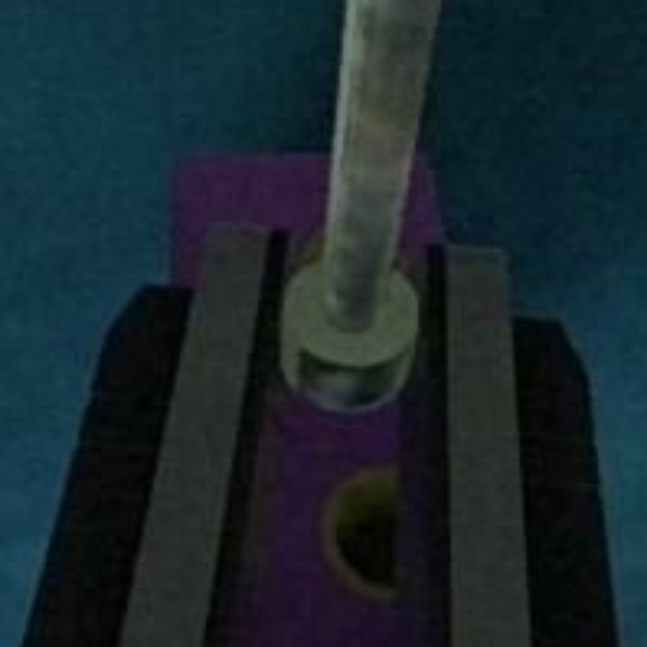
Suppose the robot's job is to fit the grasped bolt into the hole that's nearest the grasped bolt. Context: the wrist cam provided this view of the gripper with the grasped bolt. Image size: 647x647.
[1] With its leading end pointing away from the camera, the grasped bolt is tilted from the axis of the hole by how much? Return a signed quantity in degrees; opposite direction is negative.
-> 0
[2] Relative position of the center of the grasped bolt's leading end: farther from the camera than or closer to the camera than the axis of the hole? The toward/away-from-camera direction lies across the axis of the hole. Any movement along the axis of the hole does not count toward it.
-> closer
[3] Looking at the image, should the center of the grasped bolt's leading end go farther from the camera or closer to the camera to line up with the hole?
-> farther
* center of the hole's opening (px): [393, 530]
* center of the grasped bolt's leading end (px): [345, 359]
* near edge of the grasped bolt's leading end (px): [331, 413]
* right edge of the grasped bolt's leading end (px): [408, 372]
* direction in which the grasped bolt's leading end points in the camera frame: [-0.09, 0.64, 0.76]
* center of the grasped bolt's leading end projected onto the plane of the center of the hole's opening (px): [320, 533]
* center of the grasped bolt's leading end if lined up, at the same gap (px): [441, 357]
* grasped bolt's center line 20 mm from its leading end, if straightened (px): [366, 206]
